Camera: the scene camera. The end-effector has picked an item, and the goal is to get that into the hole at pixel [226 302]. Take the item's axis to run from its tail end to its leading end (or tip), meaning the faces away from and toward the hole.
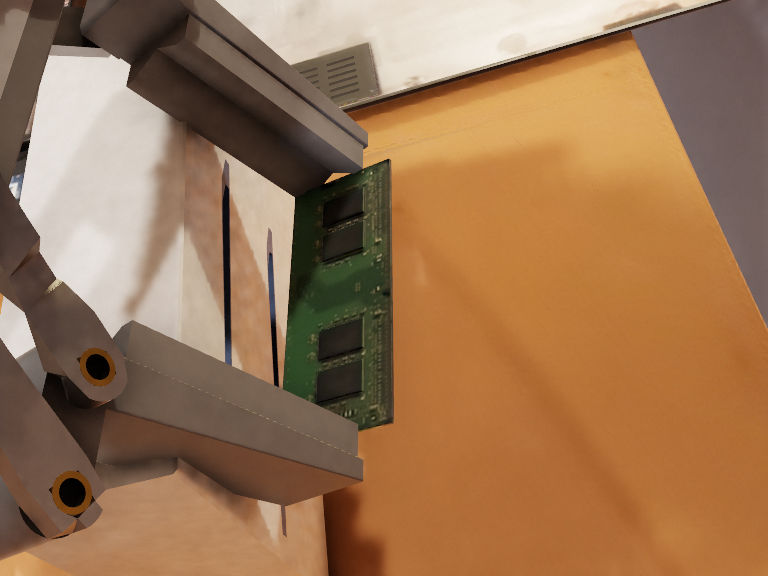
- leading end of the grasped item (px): (288, 311)
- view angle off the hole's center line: 71°
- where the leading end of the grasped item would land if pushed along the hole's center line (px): (247, 322)
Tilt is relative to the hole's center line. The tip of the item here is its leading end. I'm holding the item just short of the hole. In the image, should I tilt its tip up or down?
Up
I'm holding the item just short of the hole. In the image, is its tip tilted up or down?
Down
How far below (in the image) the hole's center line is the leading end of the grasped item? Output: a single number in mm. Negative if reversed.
+5.8
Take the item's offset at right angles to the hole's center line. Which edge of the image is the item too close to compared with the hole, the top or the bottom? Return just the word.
bottom
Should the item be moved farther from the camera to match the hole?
No
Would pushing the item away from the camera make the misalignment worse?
Yes
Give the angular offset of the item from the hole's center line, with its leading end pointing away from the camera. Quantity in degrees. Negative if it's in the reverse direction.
+16
